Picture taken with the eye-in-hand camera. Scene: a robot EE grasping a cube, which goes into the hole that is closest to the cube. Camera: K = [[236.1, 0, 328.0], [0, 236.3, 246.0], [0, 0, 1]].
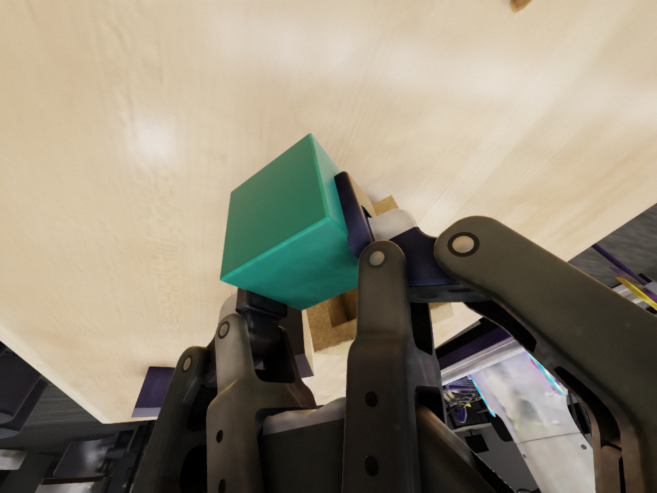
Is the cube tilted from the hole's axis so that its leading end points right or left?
right
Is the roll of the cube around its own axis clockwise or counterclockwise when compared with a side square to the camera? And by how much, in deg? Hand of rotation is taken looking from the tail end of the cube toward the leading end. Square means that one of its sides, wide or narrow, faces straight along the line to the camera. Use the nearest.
clockwise, 32 degrees
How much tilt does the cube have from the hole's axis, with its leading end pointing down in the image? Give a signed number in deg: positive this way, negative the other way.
3
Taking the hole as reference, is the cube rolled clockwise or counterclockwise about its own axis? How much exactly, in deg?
clockwise, 3 degrees
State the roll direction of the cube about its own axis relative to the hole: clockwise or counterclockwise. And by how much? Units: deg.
clockwise, 3 degrees
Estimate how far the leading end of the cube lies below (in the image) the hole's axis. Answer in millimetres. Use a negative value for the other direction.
-1.9
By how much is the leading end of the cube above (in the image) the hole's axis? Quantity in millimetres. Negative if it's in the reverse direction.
1.9
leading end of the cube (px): [333, 252]
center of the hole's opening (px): [356, 274]
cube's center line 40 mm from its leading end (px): [276, 208]
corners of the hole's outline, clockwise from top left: [314, 257], [379, 225], [412, 296], [332, 328]
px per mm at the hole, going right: 1.6
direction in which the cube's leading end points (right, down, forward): [0.53, 0.43, 0.73]
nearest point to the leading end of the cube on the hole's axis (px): [334, 256]
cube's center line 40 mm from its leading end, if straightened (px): [283, 210]
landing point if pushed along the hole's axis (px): [355, 271]
